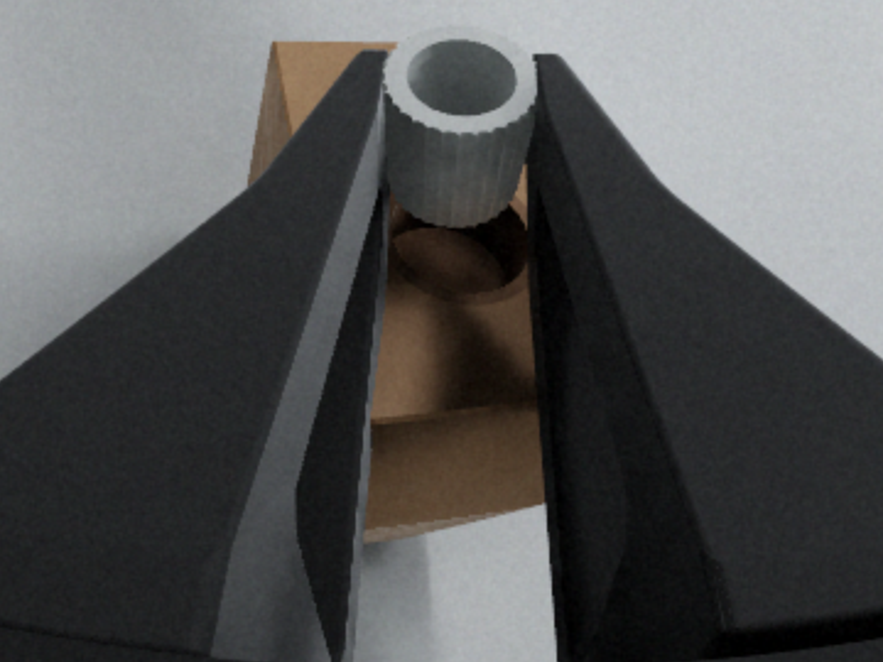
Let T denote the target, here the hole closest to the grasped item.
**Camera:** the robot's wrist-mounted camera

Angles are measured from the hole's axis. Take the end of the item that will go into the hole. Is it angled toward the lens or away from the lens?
Away from the lens
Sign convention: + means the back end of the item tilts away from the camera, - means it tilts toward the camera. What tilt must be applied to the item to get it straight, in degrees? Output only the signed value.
+3
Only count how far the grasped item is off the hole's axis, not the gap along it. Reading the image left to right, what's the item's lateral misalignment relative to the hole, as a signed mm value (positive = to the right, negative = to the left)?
-3 mm
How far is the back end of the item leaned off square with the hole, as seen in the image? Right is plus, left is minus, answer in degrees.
-10°
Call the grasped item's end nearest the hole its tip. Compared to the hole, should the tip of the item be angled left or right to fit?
Left.
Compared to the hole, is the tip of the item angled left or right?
Right.
